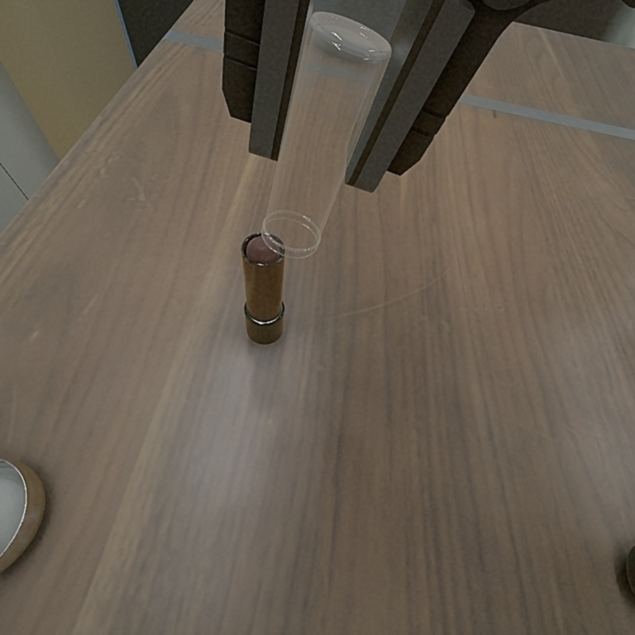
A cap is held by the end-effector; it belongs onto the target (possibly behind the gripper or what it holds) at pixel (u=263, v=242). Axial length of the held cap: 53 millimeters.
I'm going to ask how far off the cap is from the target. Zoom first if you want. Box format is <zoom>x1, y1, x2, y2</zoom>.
<zoom>210, 130, 360, 280</zoom>
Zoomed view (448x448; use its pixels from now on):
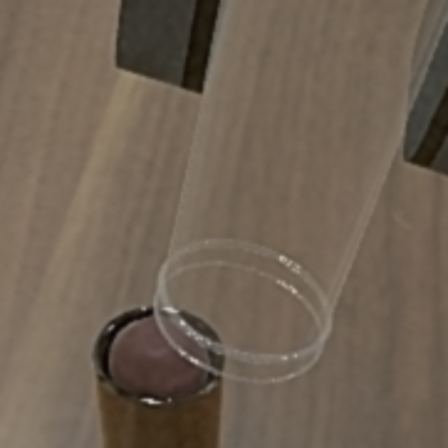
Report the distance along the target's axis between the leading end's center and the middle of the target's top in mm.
8.1 mm
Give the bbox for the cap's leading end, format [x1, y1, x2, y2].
[153, 264, 323, 383]
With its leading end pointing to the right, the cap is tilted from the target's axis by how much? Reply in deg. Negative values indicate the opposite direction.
-10
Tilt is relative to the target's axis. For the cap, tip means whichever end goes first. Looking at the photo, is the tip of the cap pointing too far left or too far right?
It's pointing too far left.
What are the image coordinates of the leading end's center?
[240, 321]
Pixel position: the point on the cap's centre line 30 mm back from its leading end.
[324, 43]
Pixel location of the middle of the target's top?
[158, 335]
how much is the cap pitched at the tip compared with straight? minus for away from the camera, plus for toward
+7°
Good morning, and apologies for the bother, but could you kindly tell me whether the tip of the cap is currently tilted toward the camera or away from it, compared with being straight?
Toward
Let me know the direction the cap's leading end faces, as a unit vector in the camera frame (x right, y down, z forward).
[-0.29, 0.58, 0.76]
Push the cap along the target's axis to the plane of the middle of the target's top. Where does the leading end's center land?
[236, 372]
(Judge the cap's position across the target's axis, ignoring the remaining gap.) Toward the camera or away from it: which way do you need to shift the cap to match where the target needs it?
Away
